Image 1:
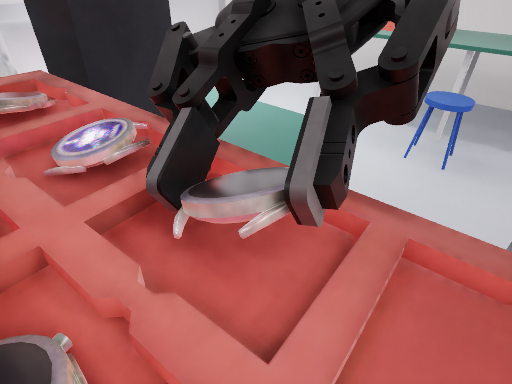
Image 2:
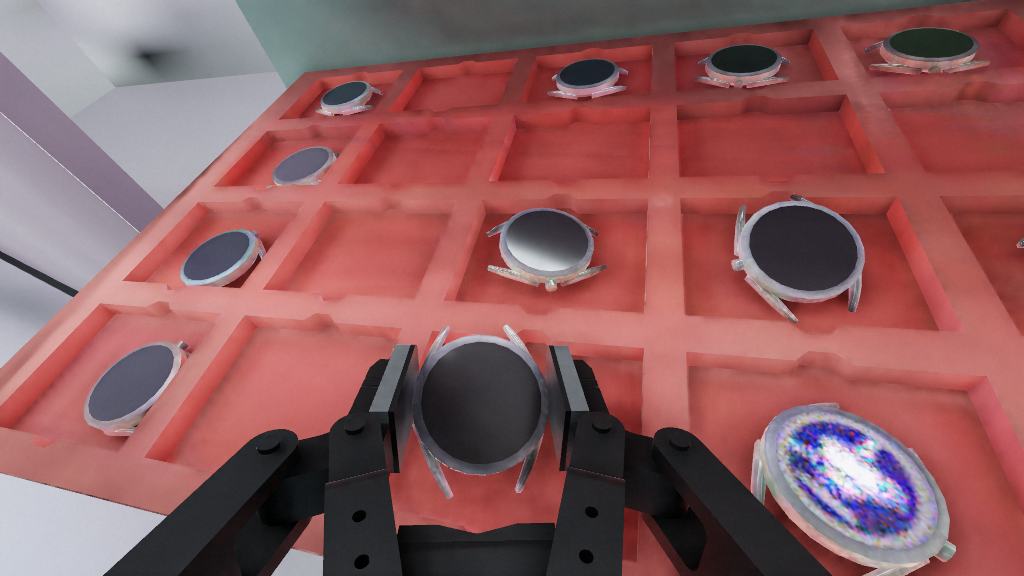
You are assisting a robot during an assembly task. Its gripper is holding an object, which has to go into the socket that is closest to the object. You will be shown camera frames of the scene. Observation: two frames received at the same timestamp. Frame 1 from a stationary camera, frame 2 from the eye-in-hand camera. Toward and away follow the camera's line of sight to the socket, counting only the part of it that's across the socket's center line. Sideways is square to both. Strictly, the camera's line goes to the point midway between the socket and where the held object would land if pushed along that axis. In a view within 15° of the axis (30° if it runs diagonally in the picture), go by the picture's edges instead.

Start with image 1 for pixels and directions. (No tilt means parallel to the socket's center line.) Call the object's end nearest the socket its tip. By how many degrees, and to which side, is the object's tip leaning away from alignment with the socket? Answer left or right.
10 degrees, right
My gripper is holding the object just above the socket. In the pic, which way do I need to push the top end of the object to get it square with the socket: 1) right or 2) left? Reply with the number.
1
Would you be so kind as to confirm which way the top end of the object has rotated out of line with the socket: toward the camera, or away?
Away
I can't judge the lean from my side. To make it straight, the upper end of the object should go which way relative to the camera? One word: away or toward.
toward
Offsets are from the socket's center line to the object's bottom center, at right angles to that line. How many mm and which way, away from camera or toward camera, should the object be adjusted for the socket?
6 mm away from the camera.
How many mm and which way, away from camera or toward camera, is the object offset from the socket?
6 mm toward the camera.
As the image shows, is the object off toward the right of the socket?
Yes
